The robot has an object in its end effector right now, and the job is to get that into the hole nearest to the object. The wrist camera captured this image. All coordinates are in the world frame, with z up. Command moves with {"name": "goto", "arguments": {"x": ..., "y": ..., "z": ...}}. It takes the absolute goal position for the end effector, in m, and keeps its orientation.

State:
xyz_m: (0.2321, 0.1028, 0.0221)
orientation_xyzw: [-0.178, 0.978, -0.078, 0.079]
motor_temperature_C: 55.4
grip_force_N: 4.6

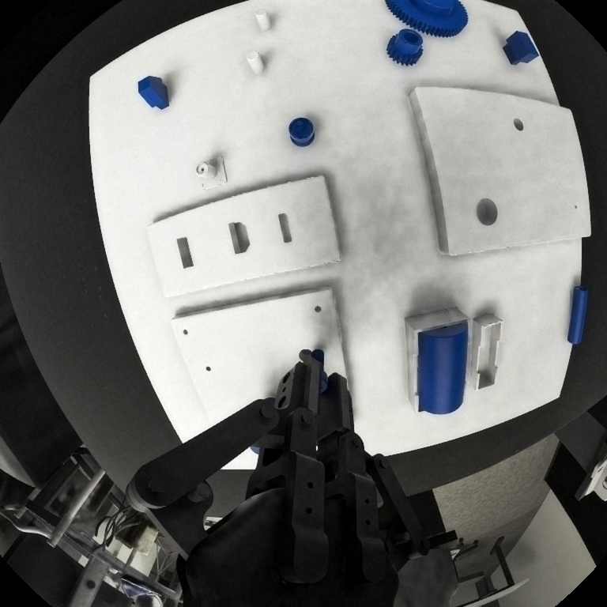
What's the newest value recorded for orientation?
[-0.178, 0.978, -0.078, 0.079]
